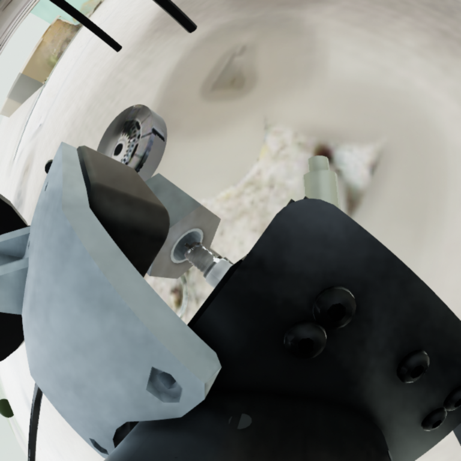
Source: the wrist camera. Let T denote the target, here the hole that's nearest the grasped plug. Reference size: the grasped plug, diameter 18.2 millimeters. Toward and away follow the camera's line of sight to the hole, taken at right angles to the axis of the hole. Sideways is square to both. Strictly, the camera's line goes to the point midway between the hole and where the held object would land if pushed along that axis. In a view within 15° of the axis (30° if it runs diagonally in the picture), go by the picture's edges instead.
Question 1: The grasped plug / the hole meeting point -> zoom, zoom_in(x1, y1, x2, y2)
zoom_in(130, 200, 240, 310)
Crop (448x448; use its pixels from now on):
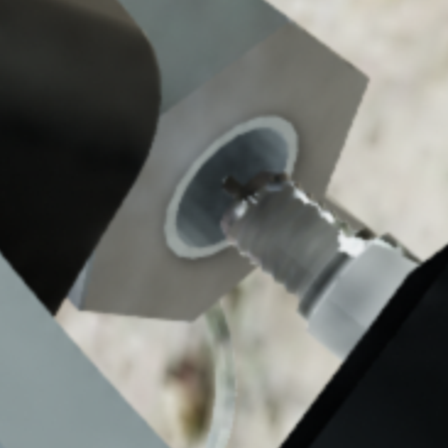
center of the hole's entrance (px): (233, 189)
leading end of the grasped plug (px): (223, 179)
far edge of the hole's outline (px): (259, 212)
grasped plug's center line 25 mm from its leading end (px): (355, 288)
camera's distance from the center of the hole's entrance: 14.2 cm
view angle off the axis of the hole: 60 degrees
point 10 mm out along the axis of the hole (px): (278, 229)
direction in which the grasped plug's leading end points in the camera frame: [-0.78, -0.60, 0.18]
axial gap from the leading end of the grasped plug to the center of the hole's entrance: 0.2 mm
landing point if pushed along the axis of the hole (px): (223, 178)
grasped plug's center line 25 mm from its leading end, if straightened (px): (343, 286)

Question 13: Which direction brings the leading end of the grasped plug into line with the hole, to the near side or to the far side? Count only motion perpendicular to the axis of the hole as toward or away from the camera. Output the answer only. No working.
far side

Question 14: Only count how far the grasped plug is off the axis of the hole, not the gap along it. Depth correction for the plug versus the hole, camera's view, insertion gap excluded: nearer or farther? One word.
farther

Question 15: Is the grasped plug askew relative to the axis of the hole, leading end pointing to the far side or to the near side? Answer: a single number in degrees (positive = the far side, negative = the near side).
-14

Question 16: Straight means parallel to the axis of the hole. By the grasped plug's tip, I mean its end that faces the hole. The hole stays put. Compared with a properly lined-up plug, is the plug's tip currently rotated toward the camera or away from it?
The tip is rotated 14° toward the camera.
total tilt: 14 degrees
